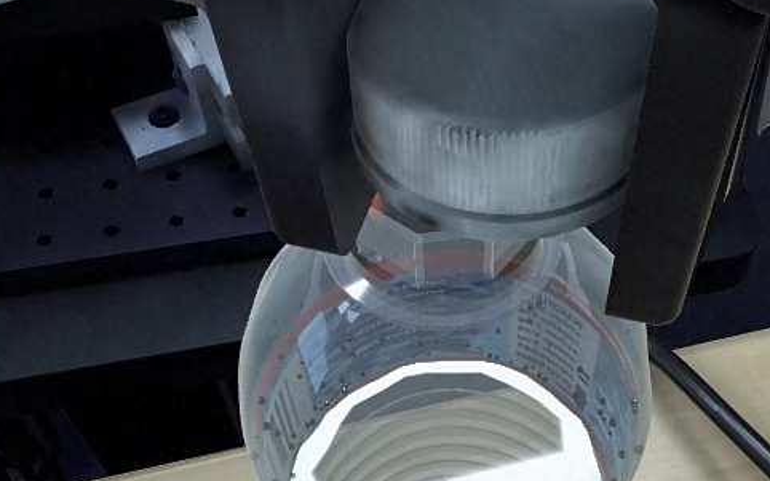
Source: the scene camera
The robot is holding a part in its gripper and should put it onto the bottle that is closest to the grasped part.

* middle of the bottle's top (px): [441, 168]
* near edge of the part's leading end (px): [507, 243]
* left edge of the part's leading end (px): [352, 126]
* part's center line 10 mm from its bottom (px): [506, 41]
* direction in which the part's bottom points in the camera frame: [-0.03, 0.59, 0.80]
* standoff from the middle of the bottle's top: 19 mm
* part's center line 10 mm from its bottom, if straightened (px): [508, 43]
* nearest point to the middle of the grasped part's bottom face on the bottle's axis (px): [437, 41]
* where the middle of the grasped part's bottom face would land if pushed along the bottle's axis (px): [498, 250]
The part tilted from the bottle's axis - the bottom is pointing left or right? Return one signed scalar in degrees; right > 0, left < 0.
0.6
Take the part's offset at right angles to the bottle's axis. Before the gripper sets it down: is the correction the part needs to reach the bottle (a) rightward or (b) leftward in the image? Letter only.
b
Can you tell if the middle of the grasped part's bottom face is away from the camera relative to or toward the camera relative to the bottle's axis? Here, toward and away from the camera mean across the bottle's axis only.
toward
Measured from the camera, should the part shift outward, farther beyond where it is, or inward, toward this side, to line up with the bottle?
Outward
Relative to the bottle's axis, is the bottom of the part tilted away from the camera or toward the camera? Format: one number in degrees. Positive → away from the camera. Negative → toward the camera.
-1.1
